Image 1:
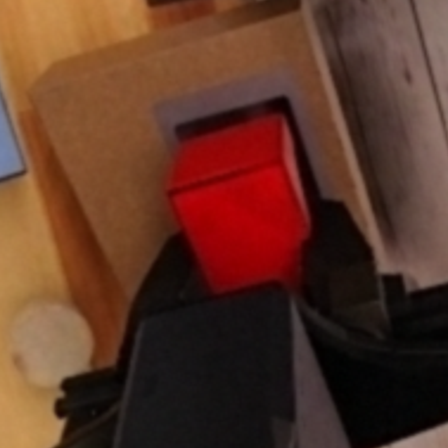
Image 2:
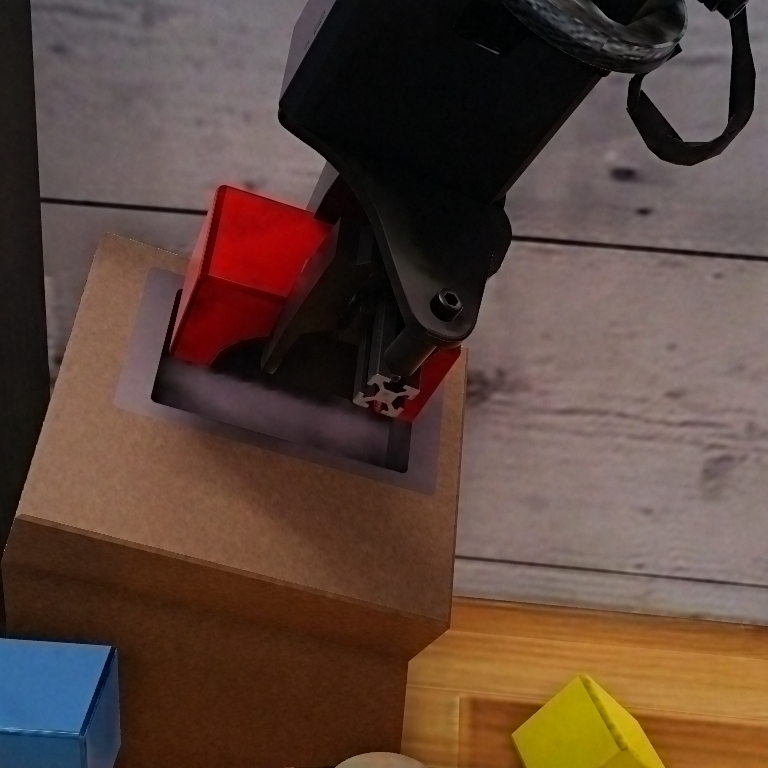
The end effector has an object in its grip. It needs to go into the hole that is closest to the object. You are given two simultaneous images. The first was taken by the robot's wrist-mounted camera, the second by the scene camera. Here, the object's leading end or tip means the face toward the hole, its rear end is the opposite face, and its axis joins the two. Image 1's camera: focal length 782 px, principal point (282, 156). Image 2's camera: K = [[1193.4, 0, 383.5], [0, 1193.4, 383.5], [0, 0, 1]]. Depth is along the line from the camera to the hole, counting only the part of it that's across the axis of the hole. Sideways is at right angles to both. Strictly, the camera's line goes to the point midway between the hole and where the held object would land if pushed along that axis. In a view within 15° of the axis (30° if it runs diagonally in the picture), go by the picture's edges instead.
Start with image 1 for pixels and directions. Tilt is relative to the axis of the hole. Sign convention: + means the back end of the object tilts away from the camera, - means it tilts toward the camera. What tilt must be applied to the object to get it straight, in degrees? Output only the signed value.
+2.7
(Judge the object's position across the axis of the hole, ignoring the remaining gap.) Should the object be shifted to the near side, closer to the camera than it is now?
No
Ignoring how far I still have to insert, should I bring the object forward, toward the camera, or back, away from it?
I should bring it back.
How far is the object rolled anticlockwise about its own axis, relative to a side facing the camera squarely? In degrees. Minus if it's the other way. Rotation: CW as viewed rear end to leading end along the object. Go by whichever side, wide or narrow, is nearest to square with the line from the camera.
20.9
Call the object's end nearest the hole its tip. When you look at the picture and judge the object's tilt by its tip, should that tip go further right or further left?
The tip should go further right.
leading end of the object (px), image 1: (266, 222)
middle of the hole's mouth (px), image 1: (265, 207)
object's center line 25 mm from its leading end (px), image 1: (264, 270)
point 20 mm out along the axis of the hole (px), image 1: (259, 244)
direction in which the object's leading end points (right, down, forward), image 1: [0.00, -0.40, 0.92]
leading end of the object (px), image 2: (300, 342)
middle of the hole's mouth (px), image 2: (291, 380)
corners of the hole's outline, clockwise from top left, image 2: (177, 287), (417, 362), (407, 474), (149, 400)
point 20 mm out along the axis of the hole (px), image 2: (318, 338)
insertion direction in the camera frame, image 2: [-0.37, 0.50, 0.78]
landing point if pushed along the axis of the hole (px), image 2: (283, 370)
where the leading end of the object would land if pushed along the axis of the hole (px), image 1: (270, 199)
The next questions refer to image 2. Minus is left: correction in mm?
3 mm
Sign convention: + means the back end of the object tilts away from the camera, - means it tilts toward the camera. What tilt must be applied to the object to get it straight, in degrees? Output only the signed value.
-3.0
